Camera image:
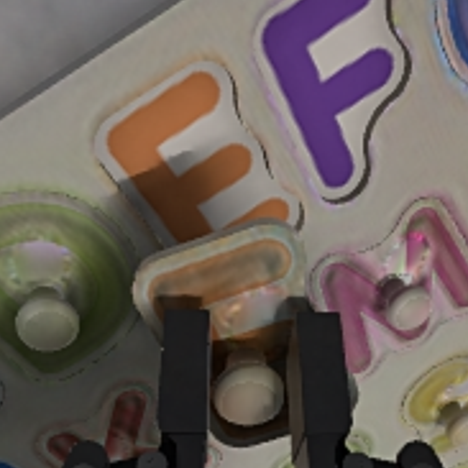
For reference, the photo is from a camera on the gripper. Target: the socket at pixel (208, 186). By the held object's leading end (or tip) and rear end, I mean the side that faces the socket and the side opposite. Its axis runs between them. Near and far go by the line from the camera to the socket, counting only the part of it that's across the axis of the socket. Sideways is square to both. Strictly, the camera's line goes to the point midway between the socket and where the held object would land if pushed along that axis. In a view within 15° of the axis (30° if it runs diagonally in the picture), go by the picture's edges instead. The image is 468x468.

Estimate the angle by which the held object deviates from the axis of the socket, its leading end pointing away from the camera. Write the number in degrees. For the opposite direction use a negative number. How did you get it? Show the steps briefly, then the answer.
Leading end at x=253, y=340
10 mm back along its center line: x=255, y=373
If it were straight, that would be at x=270, y=373
The difference has a component of 6.4 px toward the camera
At about 4.17 px/mm, that's 6.4 / 4.17 = 1.5 mm
Its rear end leans asin(1.5 / 10) = 9° that way, so its leading end points away from the camera
So: 9
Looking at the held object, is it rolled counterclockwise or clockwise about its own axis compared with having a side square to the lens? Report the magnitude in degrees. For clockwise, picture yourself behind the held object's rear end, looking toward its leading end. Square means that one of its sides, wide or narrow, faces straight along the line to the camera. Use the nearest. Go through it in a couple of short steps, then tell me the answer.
Across its leading end, its midline runs from x=178, y=366 to x=331, y=313
Square to the camera, that would run from x=171, y=347 to x=334, y=333
So it's rolled about 17° counterclockwise
So: 17 degrees counterclockwise
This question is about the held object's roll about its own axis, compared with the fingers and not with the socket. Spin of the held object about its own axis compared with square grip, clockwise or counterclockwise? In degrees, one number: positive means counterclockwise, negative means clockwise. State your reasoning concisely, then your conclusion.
Across its leading end, its midline runs from x=178, y=366 to x=331, y=313
Square in the fingers, that would run from x=170, y=340 to x=334, y=341
So it's rolled about 23° counterclockwise
So: 23
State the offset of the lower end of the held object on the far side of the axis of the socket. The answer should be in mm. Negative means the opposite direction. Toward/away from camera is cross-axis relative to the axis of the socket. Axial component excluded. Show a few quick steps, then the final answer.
Leading end at x=253, y=340, socket at x=208, y=186
Gap along the axis ≈ 35.6 mm
Pushed straight in, it lands at x=204, y=251
Its miss has a component of 53.3 px away from the camera
Scale that way ≈ 4.09 px/mm
Offset = 53.3 / 4.09 = 13.0 mm
So: 13.0
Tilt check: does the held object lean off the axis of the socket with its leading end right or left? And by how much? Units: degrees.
12 degrees right
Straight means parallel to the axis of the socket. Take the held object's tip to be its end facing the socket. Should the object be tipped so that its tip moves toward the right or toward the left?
Its tip should move toward the left.
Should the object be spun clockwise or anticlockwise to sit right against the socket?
anticlockwise
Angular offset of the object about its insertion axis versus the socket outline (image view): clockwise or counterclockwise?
clockwise
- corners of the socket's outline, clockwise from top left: x=77, y=138, x=214, y=41, x=314, y=225, x=204, y=299
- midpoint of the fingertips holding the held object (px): x=249, y=340
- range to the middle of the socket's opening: 14.2 cm
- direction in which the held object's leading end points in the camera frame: [-0.06, -0.60, 0.80]
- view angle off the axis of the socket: 27 degrees
